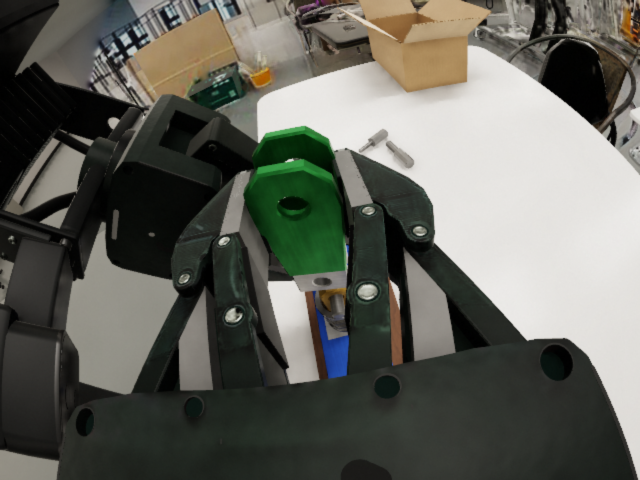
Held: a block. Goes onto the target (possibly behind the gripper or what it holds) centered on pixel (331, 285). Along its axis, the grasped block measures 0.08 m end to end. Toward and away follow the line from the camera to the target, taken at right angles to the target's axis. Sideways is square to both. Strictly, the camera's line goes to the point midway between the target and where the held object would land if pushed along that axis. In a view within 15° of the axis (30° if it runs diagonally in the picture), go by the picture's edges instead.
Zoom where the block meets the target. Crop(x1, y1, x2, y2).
crop(270, 230, 370, 330)
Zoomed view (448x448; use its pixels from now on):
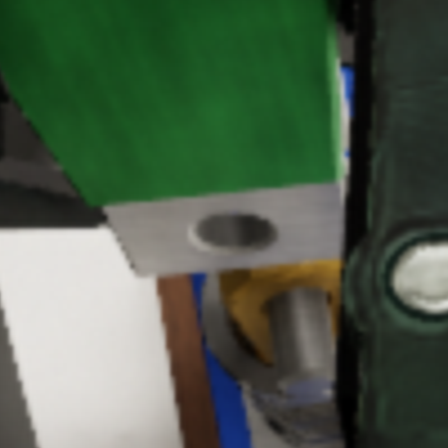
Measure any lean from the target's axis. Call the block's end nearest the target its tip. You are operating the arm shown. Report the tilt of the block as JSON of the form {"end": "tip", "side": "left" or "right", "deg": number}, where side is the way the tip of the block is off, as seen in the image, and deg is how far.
{"end": "tip", "side": "left", "deg": 5.0}
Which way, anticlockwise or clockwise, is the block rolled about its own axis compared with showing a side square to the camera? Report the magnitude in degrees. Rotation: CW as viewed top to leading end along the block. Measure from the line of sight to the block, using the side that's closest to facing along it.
clockwise, 14.5°
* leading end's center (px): (244, 196)
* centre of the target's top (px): (275, 249)
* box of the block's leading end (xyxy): [134, 114, 361, 281]
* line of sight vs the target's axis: 28.0°
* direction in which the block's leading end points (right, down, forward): [0.18, 0.58, 0.79]
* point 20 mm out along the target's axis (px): (235, 176)
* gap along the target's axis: 14.8 mm
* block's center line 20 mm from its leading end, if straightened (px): (197, 109)
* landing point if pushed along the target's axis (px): (272, 248)
